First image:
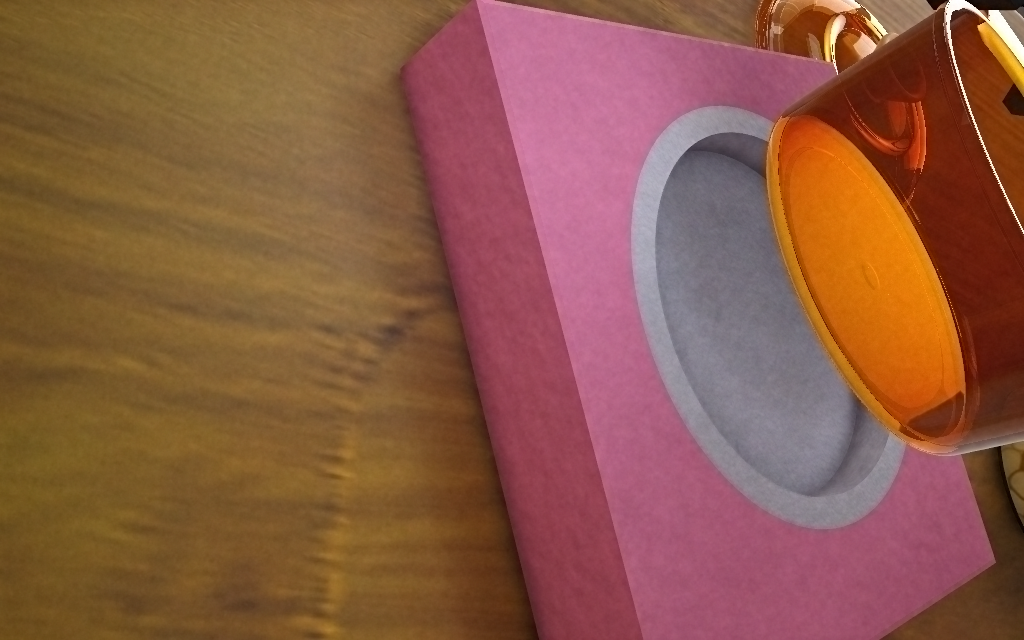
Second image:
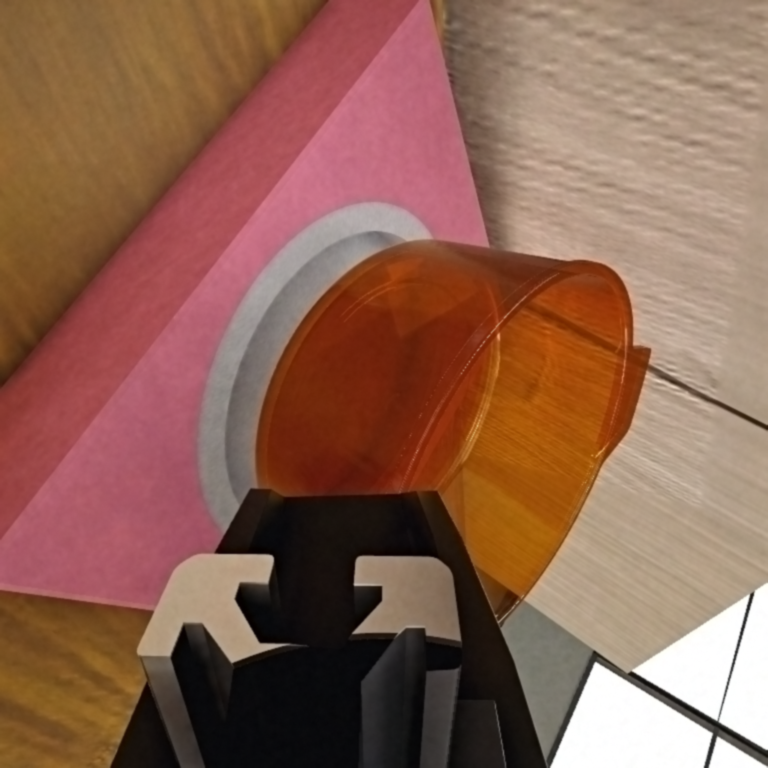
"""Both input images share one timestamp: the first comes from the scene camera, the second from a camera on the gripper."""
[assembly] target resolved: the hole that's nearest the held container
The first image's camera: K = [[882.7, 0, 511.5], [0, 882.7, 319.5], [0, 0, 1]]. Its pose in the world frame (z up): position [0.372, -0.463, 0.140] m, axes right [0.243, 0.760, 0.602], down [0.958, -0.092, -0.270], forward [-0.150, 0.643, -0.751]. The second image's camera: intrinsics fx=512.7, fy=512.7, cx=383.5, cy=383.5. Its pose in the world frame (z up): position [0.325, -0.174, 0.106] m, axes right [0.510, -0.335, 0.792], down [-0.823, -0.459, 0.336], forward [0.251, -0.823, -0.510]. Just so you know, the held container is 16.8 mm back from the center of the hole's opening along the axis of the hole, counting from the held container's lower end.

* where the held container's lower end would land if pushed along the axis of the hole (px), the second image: (341, 383)
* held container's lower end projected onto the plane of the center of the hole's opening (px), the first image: (802, 299)

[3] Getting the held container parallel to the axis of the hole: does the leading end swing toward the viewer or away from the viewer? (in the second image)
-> toward

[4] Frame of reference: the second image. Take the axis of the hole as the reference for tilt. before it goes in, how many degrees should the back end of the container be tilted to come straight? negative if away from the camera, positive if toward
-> -8.1°
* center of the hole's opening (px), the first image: (788, 306)
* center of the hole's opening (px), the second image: (354, 390)
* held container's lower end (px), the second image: (393, 406)
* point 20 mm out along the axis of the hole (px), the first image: (868, 279)
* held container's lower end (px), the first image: (868, 276)
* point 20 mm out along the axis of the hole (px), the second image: (414, 417)
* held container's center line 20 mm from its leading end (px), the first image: (961, 238)

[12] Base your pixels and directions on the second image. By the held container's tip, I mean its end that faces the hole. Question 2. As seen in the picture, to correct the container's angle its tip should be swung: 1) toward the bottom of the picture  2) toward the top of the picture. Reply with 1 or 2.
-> 1

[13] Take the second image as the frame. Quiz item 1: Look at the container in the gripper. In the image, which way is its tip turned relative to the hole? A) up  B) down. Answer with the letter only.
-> A
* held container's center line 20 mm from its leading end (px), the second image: (457, 439)

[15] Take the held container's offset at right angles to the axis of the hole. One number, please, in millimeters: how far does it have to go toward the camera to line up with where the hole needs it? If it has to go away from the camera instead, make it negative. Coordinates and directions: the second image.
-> -6.7 mm
